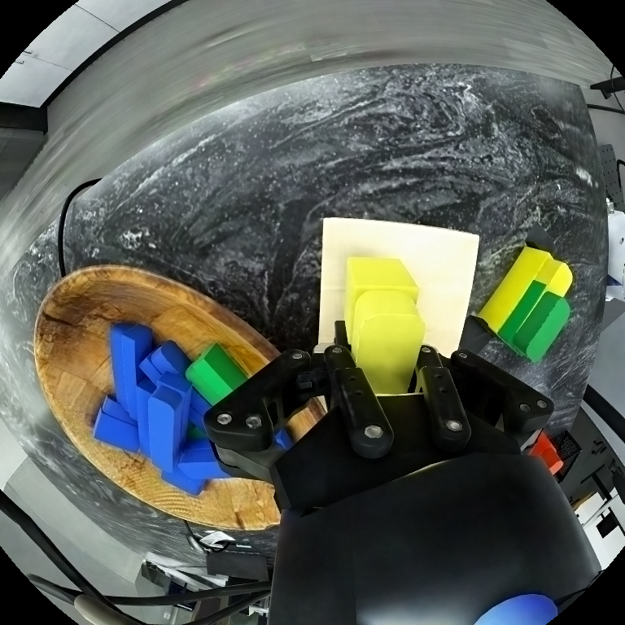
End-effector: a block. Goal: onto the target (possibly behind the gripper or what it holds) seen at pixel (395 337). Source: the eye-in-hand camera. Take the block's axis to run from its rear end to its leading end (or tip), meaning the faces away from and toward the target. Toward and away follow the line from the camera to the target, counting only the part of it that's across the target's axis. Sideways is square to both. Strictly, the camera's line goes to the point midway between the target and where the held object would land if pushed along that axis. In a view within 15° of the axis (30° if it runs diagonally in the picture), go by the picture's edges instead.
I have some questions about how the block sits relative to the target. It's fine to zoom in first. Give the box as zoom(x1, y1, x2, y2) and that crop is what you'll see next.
zoom(170, 110, 550, 490)
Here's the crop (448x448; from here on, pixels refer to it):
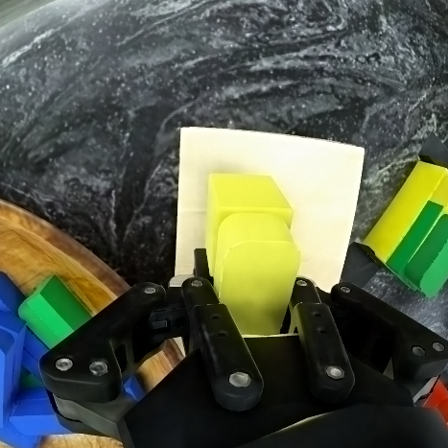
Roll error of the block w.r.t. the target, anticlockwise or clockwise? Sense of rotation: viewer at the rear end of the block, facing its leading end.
Anticlockwise
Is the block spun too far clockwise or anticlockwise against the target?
anticlockwise
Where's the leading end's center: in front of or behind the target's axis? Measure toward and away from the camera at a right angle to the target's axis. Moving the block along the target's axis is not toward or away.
In front
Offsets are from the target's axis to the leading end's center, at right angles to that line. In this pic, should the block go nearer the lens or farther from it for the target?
Farther
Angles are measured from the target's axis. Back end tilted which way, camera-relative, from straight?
Away from the camera.
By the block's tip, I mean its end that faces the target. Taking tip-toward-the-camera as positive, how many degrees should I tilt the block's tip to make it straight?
-9 degrees
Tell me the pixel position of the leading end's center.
[232, 255]
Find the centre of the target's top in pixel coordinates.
[265, 268]
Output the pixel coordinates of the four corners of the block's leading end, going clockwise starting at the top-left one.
[209, 172], [272, 175], [247, 315], [199, 315]
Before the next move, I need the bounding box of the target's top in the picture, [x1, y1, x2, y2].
[173, 127, 363, 365]
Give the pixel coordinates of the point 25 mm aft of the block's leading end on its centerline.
[238, 283]
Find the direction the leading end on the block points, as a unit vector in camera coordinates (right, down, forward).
[0.05, -0.52, 0.85]
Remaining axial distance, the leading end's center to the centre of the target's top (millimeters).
10 mm
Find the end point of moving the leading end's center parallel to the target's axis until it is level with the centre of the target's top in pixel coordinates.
[229, 248]
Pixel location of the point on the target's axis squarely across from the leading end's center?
[269, 275]
